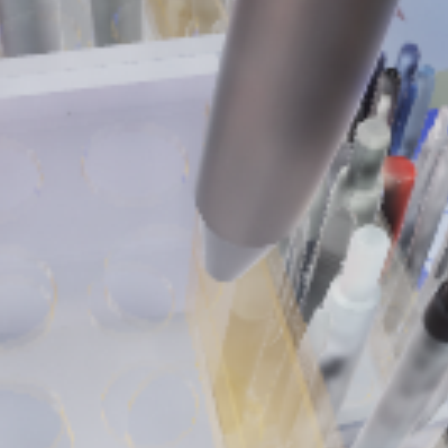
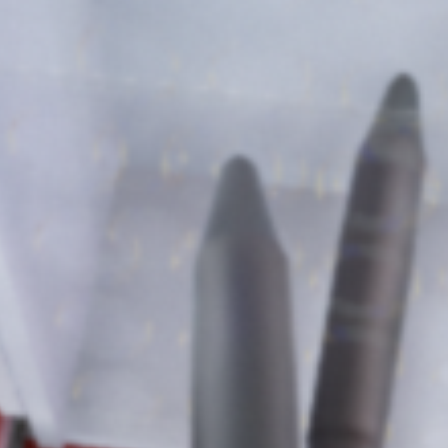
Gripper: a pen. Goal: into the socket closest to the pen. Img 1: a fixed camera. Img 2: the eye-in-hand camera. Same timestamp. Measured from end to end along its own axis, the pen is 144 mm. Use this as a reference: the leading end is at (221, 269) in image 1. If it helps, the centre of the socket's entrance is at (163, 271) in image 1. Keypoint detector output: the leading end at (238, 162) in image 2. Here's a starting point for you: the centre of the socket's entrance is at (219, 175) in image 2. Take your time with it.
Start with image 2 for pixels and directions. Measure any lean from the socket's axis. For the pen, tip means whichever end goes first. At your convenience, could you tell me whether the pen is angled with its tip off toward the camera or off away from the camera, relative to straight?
Away

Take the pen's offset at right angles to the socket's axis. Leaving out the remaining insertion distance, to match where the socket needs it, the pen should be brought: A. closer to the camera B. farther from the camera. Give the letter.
B

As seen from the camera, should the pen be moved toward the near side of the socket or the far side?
far

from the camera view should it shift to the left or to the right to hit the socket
to the left

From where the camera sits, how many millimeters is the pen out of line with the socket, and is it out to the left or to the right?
1.7 mm, to the right

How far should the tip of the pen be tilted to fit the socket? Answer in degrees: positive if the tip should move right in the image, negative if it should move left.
+10°

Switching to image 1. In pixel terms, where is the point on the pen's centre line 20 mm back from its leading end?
(266, 148)

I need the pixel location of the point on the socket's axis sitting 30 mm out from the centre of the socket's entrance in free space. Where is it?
(185, 29)

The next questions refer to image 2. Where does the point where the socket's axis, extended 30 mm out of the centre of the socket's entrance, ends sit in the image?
(172, 416)

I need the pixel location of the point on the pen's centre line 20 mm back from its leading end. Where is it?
(242, 325)

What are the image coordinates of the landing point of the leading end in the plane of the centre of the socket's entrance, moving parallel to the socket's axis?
(242, 143)

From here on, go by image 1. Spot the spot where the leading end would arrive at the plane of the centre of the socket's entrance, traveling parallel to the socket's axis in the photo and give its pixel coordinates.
(218, 284)

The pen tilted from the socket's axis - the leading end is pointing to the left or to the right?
Left

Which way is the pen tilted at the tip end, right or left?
Left

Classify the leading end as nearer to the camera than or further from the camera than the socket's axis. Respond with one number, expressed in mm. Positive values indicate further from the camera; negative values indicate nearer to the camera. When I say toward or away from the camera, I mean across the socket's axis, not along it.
-0.7

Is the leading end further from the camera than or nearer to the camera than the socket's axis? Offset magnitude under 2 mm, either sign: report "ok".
ok
